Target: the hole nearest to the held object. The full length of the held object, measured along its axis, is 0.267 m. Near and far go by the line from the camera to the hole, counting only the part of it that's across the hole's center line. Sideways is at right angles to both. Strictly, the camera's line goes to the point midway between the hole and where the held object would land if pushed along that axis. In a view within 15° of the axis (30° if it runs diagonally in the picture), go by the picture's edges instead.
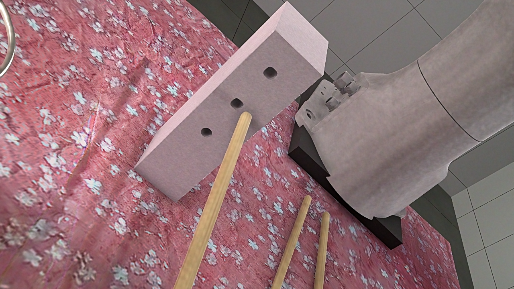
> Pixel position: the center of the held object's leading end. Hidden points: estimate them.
(246, 115)
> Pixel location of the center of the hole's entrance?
(236, 104)
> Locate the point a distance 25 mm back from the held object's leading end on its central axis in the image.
(239, 134)
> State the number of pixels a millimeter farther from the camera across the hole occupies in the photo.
1.3
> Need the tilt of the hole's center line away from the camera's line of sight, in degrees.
30
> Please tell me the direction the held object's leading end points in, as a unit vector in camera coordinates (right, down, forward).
[0.16, -0.52, 0.84]
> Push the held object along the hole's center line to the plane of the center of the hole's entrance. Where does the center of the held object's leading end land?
(247, 112)
